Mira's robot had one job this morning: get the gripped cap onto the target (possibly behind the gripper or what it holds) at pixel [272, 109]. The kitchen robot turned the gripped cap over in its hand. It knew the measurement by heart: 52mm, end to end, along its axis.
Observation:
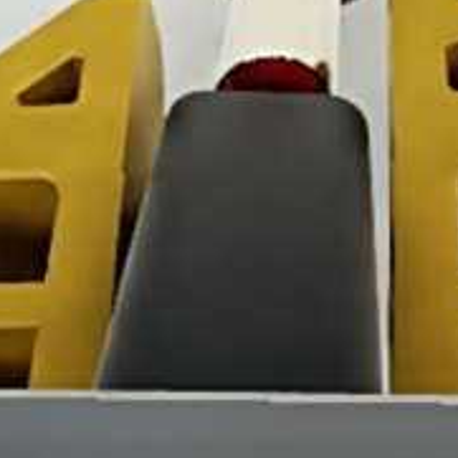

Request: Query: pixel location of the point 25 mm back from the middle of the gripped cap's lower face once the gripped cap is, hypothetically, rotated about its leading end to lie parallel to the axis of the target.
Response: (238, 391)
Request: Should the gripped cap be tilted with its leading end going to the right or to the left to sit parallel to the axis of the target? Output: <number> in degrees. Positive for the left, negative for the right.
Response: -1
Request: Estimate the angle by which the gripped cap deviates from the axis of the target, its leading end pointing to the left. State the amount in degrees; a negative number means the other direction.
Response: +1
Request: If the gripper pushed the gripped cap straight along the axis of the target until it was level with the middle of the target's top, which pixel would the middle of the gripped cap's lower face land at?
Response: (267, 163)
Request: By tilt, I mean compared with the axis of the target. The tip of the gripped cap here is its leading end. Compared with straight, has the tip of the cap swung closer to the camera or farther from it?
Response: farther
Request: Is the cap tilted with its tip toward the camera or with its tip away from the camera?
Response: It's tilted 4° with its tip away from the camera.
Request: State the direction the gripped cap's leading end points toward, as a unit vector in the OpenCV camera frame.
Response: [0.13, -0.35, 0.93]
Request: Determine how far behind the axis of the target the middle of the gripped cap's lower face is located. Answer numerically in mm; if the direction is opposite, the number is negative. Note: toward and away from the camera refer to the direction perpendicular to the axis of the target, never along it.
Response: +4.5
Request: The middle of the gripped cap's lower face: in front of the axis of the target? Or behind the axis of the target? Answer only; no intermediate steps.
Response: behind
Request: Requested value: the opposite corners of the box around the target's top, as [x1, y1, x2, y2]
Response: [209, 52, 335, 165]
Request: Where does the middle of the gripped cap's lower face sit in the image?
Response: (264, 186)
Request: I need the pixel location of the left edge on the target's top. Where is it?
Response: (210, 101)
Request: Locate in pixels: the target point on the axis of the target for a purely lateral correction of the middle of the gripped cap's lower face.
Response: (269, 131)
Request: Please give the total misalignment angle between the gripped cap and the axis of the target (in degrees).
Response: 4°
